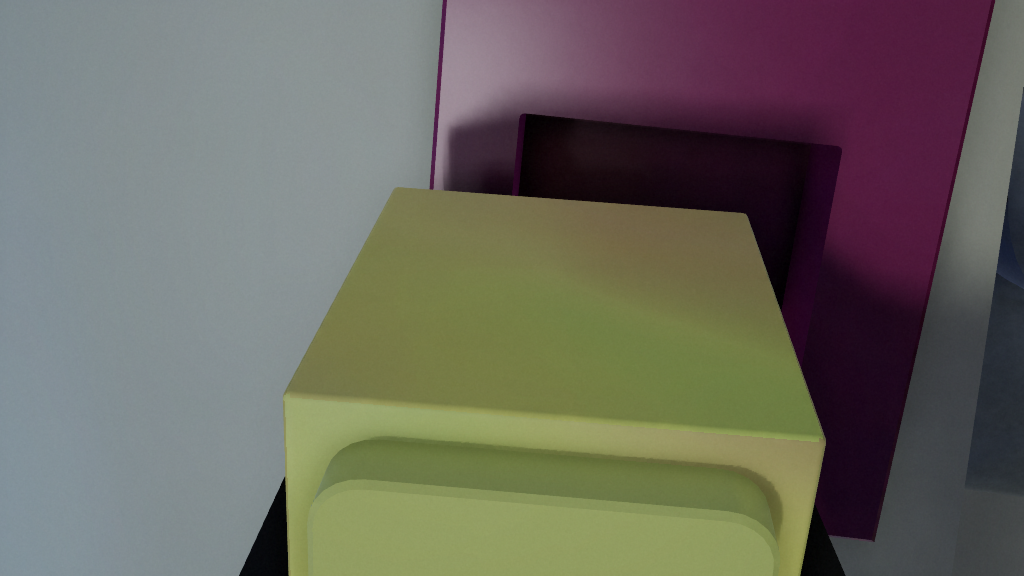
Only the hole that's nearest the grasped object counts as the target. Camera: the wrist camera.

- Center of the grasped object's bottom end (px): (557, 356)
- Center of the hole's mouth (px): (658, 282)
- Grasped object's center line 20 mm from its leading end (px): (547, 473)
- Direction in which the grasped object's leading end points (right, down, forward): [0.07, -0.40, 0.91]
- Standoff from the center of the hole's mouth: 14.8 mm
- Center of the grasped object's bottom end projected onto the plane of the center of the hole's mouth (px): (561, 305)
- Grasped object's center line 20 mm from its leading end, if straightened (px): (548, 451)
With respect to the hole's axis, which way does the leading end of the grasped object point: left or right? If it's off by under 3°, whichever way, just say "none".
none
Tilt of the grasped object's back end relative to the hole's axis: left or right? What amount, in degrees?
1° left
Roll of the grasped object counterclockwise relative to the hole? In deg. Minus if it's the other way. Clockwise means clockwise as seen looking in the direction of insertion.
+2
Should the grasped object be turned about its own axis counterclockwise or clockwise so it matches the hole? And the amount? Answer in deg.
2° clockwise
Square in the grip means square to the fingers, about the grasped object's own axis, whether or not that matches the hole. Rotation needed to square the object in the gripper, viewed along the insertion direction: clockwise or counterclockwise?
Counterclockwise
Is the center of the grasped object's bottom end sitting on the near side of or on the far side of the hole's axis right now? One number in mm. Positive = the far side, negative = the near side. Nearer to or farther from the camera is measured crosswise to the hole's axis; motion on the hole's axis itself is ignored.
+2.2
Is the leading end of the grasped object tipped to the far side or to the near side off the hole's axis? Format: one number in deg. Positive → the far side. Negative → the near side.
-5
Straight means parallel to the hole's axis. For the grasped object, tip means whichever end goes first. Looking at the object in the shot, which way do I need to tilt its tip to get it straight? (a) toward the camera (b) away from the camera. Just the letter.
b
